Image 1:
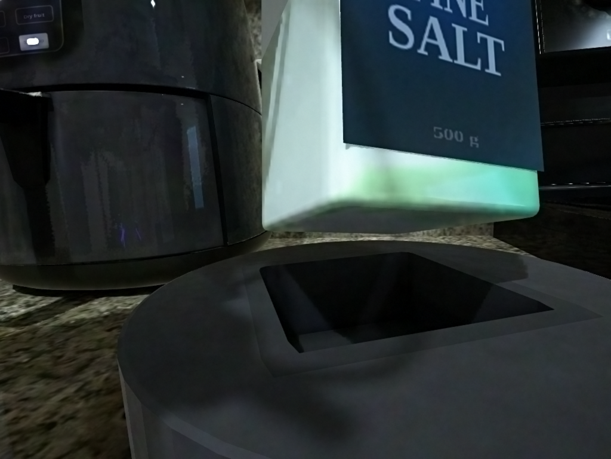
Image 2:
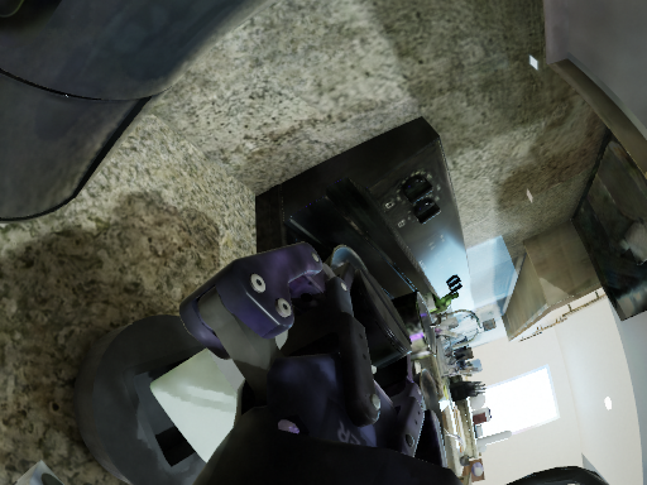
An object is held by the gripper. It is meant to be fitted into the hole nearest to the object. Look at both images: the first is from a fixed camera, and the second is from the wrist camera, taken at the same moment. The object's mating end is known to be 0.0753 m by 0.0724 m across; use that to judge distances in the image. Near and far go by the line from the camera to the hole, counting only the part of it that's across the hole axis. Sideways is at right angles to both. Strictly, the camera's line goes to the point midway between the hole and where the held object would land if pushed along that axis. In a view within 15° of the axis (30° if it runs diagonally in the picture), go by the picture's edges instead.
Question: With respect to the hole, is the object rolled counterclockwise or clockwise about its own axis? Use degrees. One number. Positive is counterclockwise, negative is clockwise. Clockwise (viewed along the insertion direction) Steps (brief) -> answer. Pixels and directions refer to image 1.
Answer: Across its leading end, its midline runs from (287, 221) to (452, 227)
Matched to the hole, that would run from (283, 223) to (461, 226)
So it's rolled about 8° counterclockwise
=> 8

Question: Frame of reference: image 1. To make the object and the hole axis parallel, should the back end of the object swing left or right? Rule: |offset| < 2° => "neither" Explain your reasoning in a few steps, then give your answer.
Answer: Leading end at (378, 225)
50 mm back along its center line: (374, 95)
If it were straight, that would be at (377, 82)
The difference has a component of 2.3 px left
At about 2.81 px/mm, that's 2.3 / 2.81 = 0.8 mm
Its back end leans asin(0.8 / 50) = 1° that way, so its leading end points right
=> neither

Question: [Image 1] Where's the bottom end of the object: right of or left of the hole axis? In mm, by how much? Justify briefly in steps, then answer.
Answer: Leading end at (378, 225), hole at (372, 282)
Gap along the axis ≈ 21.4 mm
Pushed straight in, it lands at (379, 280)
Its miss has a component of 7.1 px right
Scale that way ≈ 2.7 px/mm
Offset = 7.1 / 2.7 = 2.6 mm
=> 2.6 mm right

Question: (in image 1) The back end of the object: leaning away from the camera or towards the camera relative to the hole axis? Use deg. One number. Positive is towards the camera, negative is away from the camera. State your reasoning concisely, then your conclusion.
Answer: If it were straight, the object would be seen about 81° from end-on
It's seen about 96° from end-on
Its back end leans 96 - 81 = 15° away from the camera, so its leading end points towards the camera
=> -15

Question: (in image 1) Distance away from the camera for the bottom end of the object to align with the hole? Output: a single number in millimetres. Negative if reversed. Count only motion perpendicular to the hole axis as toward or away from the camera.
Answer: -2.6

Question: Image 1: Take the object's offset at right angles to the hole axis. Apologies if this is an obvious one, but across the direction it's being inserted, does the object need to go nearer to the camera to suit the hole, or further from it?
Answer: nearer
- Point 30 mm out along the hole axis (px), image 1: (370, 202)
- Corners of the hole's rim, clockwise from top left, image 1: (257, 267), (407, 250), (558, 308), (292, 355)
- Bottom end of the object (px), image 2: (201, 405)
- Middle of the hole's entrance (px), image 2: (184, 408)
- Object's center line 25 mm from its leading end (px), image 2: (220, 396)
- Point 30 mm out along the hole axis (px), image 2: (206, 408)
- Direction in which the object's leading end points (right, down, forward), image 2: [-0.80, 0.56, 0.22]
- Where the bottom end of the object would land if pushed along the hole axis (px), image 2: (186, 405)

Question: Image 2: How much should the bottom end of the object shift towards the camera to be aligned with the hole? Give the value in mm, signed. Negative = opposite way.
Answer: 2.8

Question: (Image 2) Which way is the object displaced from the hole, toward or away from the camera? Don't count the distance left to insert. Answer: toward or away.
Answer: away

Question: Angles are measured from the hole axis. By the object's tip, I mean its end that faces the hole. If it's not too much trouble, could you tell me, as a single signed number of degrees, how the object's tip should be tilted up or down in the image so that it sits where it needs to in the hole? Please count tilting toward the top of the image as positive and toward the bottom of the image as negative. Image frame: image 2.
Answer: +15°

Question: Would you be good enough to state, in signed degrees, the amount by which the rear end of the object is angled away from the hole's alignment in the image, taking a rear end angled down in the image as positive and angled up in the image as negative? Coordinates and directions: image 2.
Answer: -15°
